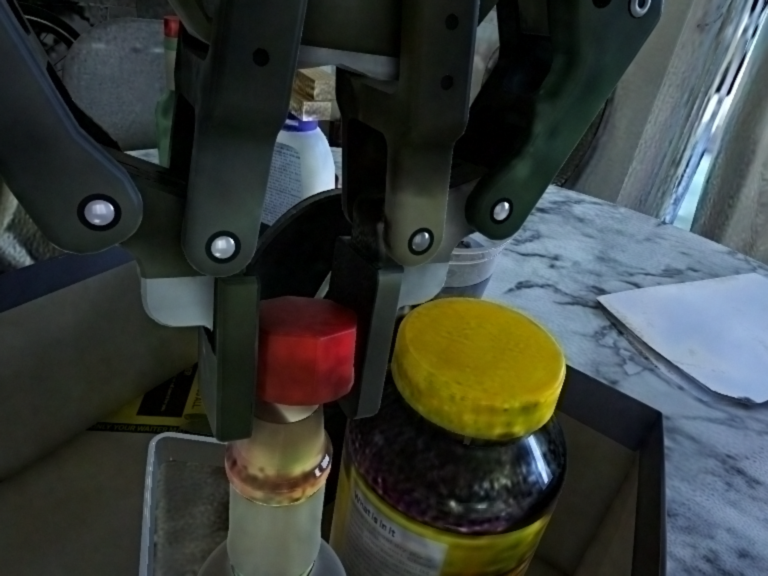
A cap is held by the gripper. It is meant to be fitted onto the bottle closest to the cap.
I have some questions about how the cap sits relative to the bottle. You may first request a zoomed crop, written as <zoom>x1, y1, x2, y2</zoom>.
<zoom>190, 280, 420, 510</zoom>
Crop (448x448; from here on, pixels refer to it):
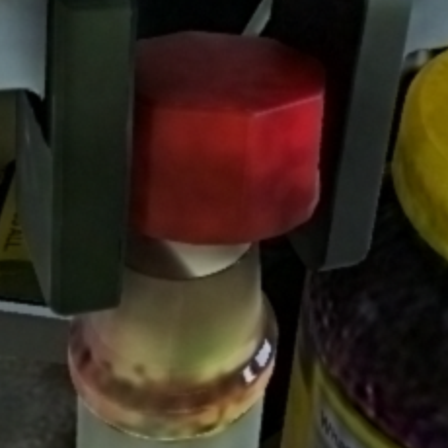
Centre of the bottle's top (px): x=181, y=223
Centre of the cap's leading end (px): x=209, y=190
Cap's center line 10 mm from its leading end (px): x=214, y=106
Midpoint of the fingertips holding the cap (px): x=188, y=241
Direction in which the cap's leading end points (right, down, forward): [-0.09, 0.95, 0.29]
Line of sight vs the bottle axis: 47°
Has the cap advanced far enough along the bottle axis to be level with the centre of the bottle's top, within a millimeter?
No
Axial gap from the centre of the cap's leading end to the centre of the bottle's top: 9.2 mm
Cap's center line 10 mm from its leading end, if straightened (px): x=214, y=119
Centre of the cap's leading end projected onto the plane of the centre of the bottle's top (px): x=205, y=250
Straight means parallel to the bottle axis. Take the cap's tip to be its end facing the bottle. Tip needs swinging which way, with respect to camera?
Away from the camera.
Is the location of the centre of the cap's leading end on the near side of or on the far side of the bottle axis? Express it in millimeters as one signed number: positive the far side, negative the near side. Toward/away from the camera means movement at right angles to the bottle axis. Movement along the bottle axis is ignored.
-4.3
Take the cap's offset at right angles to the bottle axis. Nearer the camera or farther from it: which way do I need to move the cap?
Farther from it.
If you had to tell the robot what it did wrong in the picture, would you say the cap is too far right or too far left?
I'd say it's too far right.
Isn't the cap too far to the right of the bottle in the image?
Yes
